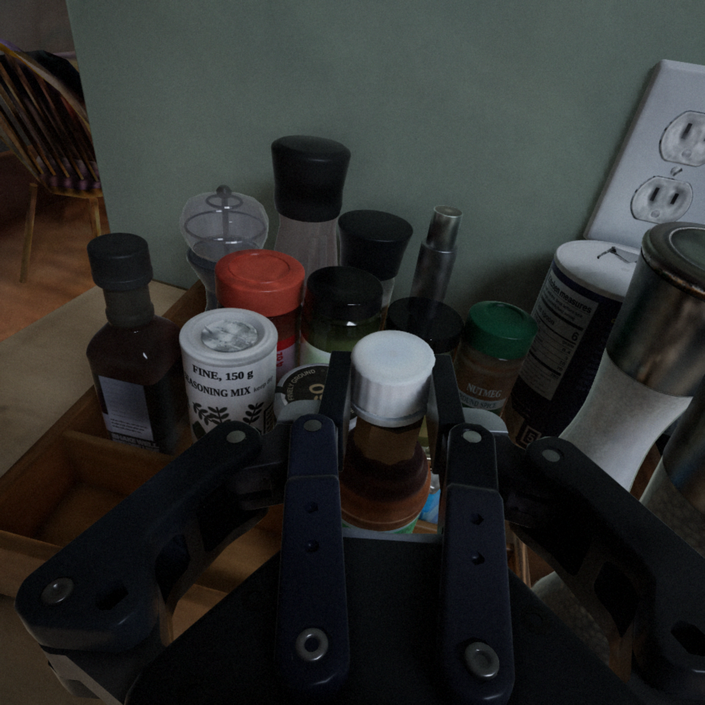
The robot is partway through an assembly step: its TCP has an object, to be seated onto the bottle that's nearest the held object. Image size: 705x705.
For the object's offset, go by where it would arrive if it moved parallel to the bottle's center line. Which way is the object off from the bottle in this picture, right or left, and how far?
Left, 2.2 mm
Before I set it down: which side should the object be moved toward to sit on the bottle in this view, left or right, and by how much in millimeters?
Right, 2.2 millimeters
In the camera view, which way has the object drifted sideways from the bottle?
To the left
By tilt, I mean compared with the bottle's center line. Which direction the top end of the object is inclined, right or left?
It is inclined to the left.
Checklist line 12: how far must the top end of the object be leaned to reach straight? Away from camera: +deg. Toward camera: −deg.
4°
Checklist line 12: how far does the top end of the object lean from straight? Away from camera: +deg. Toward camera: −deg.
-4°
